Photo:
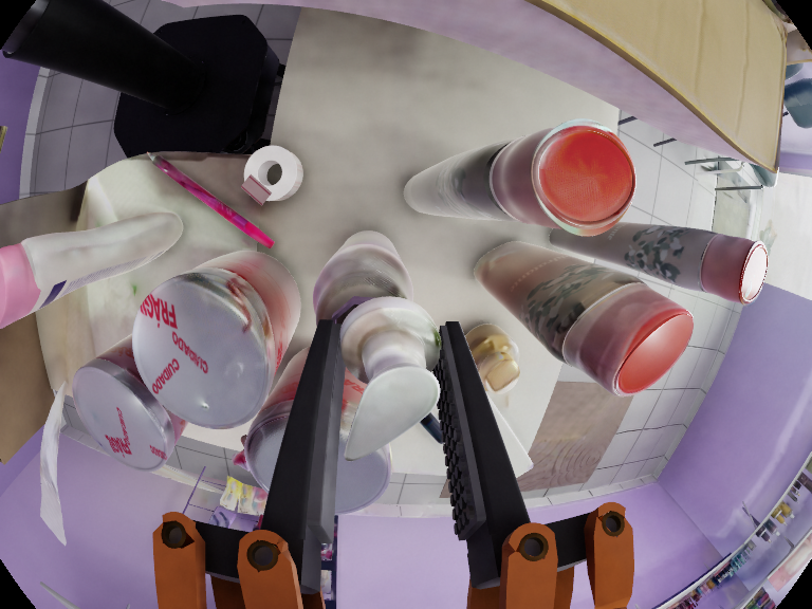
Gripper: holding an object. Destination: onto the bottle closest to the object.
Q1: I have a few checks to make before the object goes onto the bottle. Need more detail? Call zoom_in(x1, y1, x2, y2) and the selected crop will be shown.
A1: zoom_in(280, 260, 500, 480)
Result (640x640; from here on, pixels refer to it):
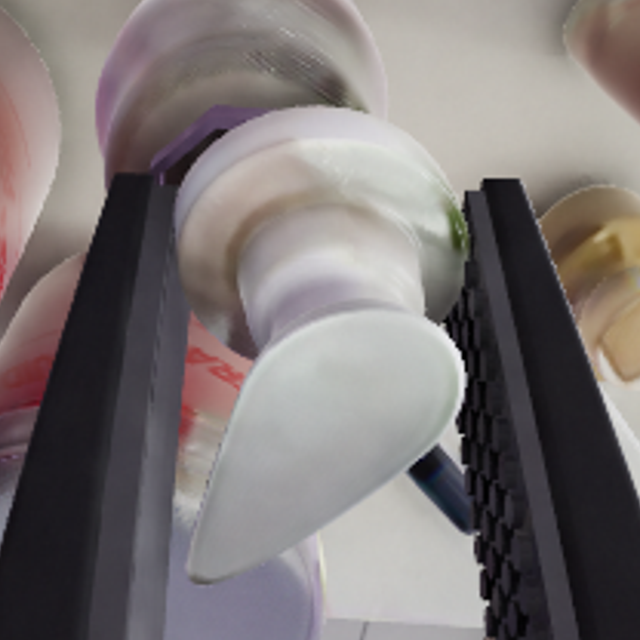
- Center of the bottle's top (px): [247, 215]
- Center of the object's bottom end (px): [313, 228]
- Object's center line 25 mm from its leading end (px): [333, 386]
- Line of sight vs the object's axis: 35°
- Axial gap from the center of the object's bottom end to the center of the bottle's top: 0.0116 m
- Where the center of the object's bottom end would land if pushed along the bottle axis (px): [308, 189]
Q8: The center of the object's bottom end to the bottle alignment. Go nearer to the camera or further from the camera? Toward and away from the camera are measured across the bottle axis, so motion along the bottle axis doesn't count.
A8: Further
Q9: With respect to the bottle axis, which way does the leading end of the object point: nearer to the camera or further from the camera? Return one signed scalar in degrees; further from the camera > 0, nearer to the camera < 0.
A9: -11
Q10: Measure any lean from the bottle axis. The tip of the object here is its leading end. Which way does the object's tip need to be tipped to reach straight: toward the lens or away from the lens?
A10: Away from the lens, by 11°.
